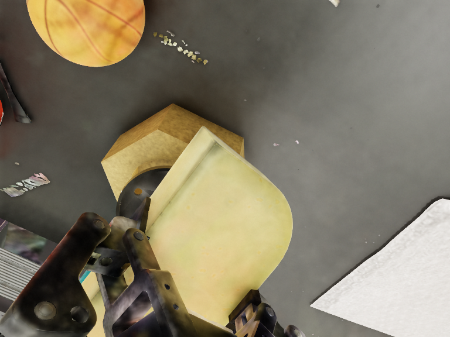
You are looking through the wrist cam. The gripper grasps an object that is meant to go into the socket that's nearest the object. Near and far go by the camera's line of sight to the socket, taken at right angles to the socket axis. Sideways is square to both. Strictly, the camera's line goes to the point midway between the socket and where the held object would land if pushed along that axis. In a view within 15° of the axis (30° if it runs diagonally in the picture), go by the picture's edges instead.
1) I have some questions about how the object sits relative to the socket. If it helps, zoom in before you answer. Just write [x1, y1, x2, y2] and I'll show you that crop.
[40, 77, 300, 337]
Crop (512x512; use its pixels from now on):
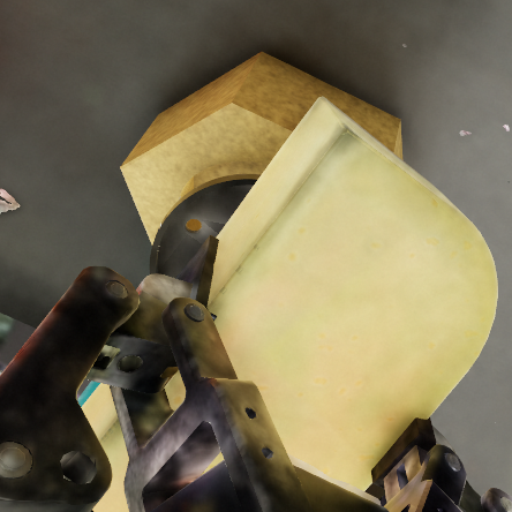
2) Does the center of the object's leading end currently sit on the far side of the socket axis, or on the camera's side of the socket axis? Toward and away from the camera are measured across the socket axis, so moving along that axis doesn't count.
Camera's side
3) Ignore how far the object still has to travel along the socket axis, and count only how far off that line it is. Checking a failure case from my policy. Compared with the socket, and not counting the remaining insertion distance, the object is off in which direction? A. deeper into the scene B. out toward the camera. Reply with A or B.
B
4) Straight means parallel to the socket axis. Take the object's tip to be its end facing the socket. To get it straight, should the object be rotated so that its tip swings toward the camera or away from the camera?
Toward the camera
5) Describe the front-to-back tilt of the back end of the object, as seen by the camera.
Leaning toward the camera
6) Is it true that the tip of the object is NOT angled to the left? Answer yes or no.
no
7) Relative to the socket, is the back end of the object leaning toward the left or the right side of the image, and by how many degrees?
Toward the right side, 9 degrees
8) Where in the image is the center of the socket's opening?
(263, 231)
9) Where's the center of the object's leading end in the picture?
(248, 260)
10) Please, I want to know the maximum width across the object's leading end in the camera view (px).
187 px
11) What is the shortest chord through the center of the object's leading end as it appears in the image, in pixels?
166 px
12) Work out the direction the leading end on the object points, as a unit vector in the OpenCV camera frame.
[-0.17, -0.31, 0.93]
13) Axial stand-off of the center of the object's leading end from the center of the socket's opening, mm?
19 mm
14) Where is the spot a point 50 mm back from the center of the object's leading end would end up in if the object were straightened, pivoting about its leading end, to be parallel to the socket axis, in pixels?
(201, 375)
